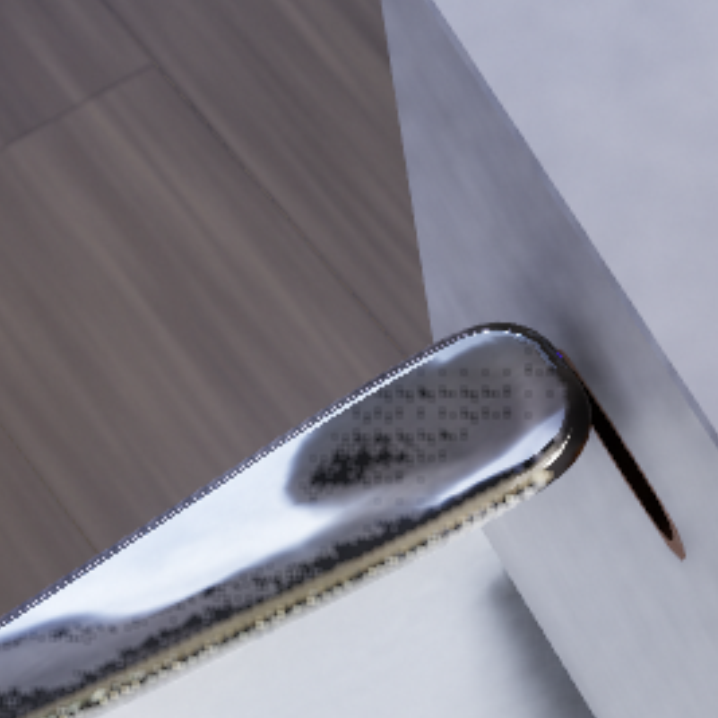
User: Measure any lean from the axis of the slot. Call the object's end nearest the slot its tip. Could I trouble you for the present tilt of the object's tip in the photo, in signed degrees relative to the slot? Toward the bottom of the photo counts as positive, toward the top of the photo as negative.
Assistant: -4°
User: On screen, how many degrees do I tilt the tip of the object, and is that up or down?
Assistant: 4°, down
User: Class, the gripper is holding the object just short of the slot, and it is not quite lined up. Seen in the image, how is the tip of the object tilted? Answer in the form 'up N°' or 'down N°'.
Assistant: up 4°
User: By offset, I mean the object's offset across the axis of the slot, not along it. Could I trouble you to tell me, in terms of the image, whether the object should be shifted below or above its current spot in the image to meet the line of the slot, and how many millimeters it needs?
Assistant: Below, 9.6 mm
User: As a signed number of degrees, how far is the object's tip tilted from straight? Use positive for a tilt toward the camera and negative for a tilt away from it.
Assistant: +3°
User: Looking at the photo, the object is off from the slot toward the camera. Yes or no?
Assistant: Yes
